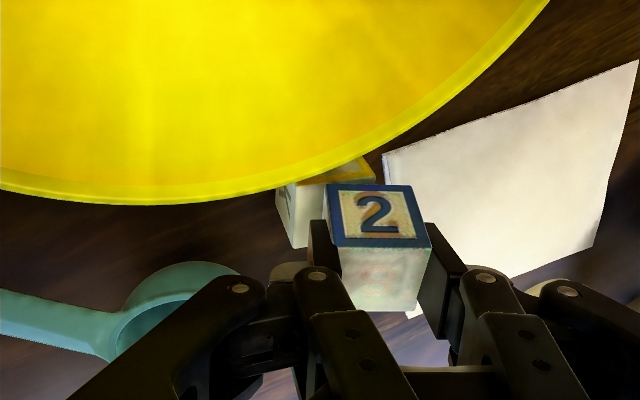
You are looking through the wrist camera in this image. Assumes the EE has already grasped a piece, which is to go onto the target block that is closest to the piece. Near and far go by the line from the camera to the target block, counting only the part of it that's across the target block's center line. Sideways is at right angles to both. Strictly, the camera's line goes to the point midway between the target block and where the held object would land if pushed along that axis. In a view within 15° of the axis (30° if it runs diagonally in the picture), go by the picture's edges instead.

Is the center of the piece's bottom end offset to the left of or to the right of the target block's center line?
Right
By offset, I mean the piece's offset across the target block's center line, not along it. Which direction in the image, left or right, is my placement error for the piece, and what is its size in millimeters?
Right, 9 mm
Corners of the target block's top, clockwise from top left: (296,186), (377,175), (366,238), (292,250)
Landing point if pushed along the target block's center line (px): (357,205)
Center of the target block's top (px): (333,214)
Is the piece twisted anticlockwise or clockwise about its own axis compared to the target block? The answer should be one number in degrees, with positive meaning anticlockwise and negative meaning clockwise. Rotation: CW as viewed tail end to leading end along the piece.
1
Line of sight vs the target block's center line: 45°
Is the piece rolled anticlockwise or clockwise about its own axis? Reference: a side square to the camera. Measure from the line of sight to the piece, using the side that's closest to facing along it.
Clockwise
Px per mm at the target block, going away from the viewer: 2.0
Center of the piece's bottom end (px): (363,216)
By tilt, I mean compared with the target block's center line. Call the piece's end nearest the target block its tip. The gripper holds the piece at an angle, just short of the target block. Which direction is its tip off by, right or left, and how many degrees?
Right, 14 degrees
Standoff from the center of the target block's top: 6 mm
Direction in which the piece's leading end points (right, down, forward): [-0.06, -0.64, 0.76]
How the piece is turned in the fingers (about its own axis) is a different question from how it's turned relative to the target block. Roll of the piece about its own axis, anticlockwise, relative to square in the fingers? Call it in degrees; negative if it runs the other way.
1
